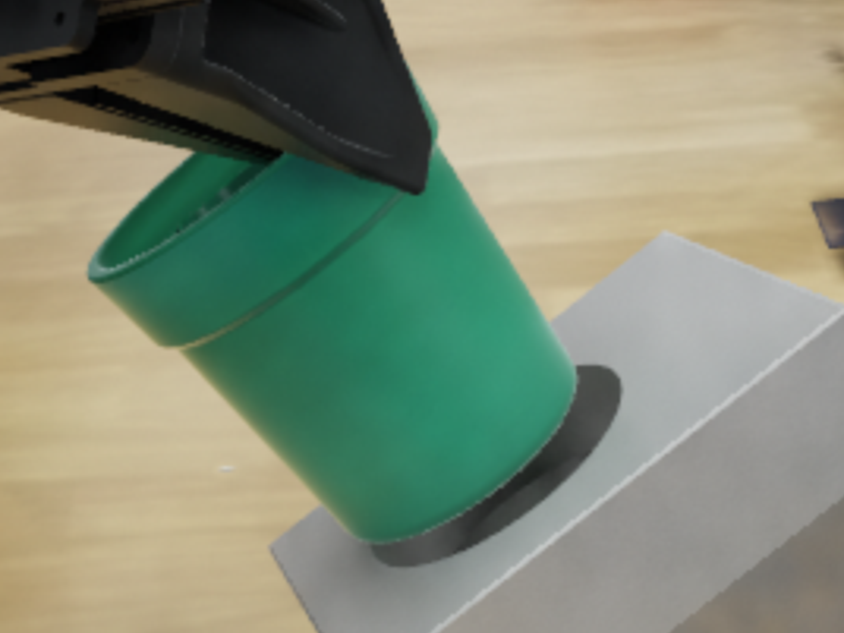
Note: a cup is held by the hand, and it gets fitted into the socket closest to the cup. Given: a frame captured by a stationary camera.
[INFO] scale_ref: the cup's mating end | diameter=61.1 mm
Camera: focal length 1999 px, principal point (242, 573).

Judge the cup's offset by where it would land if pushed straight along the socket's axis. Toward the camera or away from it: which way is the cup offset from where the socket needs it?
Away
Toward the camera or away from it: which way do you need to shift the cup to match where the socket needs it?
Toward
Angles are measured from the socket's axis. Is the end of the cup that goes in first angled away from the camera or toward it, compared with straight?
toward
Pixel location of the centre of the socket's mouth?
(492, 463)
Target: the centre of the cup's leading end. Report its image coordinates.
(467, 458)
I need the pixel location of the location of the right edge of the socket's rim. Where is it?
(614, 371)
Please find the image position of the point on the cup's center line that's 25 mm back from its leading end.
(398, 367)
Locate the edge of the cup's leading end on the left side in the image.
(362, 538)
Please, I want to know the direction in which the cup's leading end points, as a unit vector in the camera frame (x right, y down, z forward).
[0.61, 0.73, 0.31]
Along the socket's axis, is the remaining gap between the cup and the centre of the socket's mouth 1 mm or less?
Yes
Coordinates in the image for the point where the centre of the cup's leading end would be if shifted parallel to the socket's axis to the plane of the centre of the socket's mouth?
(470, 461)
